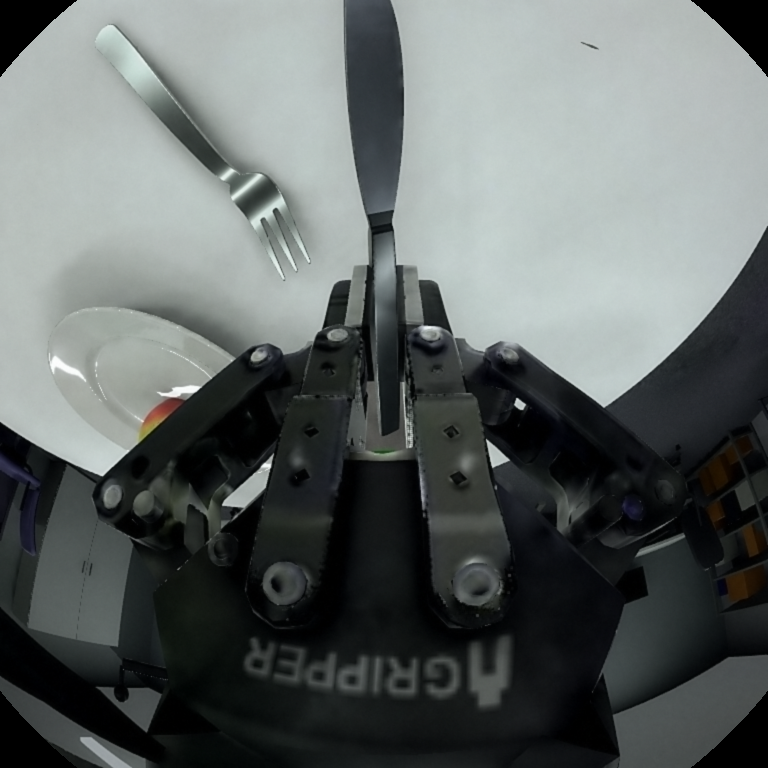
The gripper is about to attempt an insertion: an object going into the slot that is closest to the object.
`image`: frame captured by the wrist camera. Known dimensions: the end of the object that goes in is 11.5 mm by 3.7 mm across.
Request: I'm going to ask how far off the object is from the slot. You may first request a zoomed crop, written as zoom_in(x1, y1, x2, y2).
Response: zoom_in(340, 380, 450, 490)
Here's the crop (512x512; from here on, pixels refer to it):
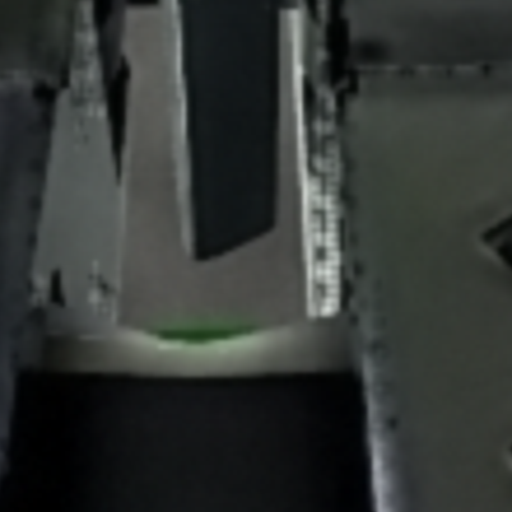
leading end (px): [230, 238]
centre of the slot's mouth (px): [203, 347]
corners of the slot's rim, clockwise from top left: [155, 332], [251, 329], [252, 363], [155, 365]
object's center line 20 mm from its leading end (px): [225, 128]
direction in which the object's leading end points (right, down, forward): [0.04, 0.69, 0.72]
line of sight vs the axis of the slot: 27°
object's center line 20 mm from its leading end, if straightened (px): [228, 140]
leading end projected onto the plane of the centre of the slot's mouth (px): [232, 348]
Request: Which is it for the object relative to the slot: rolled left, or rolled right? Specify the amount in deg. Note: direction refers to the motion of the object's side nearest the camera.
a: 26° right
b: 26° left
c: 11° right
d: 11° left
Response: a
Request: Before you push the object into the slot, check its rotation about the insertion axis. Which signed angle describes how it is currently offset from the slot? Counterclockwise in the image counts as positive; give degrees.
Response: +26°
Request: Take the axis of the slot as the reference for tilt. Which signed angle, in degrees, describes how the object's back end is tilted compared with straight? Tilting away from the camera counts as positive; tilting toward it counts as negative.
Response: +5°
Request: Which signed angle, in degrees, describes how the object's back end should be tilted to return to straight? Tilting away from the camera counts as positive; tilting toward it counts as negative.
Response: -5°
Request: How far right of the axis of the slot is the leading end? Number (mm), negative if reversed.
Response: 3.8
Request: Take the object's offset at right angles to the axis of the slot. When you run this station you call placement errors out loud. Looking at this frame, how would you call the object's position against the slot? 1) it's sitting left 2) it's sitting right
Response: 2
